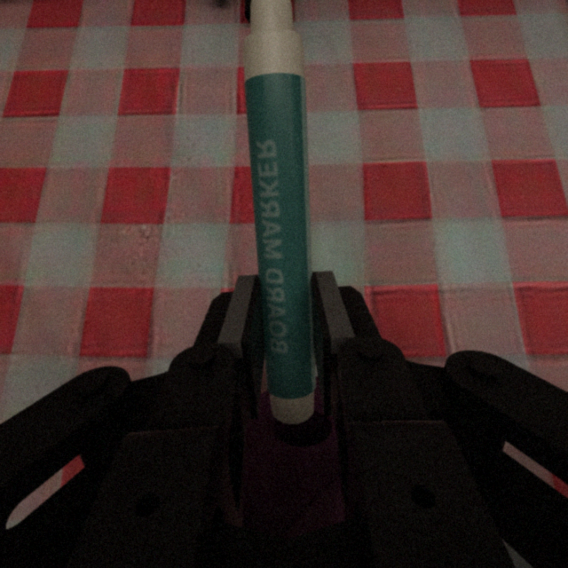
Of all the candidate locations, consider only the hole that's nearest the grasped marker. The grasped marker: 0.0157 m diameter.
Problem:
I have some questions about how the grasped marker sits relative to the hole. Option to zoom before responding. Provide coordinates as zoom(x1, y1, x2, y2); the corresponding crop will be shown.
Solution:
zoom(130, 210, 420, 500)
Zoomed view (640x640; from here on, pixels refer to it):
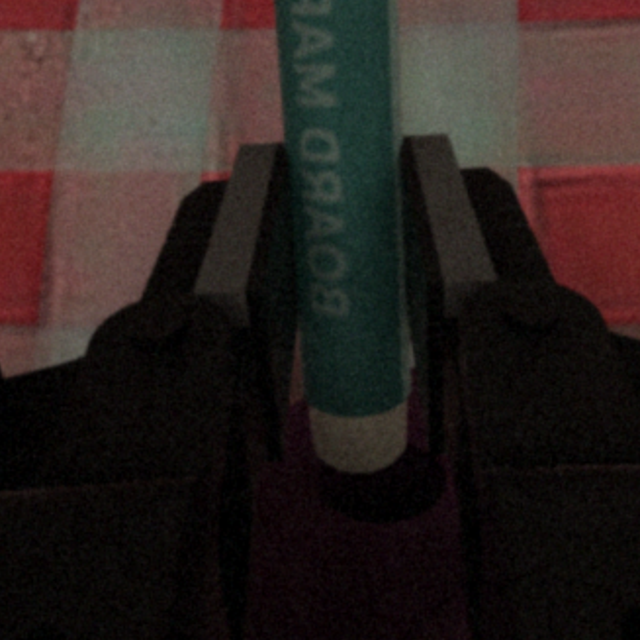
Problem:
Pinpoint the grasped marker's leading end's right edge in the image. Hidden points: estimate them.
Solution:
(407, 444)
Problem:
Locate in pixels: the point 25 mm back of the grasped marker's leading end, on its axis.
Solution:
(351, 289)
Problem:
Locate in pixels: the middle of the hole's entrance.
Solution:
(381, 478)
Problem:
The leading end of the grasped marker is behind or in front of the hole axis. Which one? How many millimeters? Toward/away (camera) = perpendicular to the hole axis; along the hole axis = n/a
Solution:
5 mm behind
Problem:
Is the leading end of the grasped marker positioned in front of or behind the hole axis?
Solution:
Behind
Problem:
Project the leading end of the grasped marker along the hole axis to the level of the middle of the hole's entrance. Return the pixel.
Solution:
(360, 459)
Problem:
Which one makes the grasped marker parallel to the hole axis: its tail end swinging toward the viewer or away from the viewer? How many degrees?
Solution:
1° away
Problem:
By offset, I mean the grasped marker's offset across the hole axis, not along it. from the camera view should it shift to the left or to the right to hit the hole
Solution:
to the right
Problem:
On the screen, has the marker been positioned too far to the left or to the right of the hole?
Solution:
It has been positioned too far to the left.
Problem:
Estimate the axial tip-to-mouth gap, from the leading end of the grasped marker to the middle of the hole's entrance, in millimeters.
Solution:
2
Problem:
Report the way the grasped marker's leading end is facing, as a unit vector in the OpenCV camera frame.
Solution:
[0.05, 0.97, 0.25]
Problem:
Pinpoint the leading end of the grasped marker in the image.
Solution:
(360, 446)
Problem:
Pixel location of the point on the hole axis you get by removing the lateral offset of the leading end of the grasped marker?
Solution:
(381, 465)
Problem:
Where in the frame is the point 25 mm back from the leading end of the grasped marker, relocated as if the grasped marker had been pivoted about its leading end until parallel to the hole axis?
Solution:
(352, 288)
